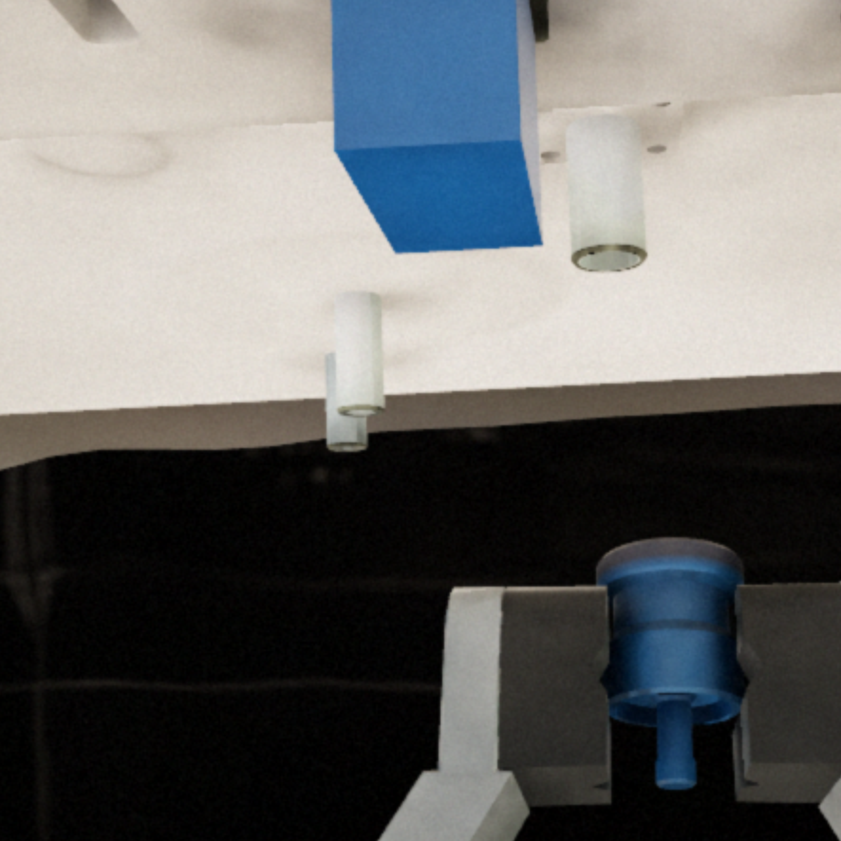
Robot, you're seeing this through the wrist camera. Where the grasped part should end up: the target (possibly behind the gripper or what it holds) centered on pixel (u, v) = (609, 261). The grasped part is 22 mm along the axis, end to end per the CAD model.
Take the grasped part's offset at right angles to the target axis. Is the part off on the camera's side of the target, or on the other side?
the camera's side
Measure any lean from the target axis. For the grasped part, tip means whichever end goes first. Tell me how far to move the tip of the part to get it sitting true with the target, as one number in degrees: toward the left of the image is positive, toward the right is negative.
2°
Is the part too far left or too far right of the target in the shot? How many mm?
Right, 4.6 mm
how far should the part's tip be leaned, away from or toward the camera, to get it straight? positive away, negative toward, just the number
-18°
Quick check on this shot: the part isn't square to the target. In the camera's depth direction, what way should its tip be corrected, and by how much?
Toward the camera, 18°
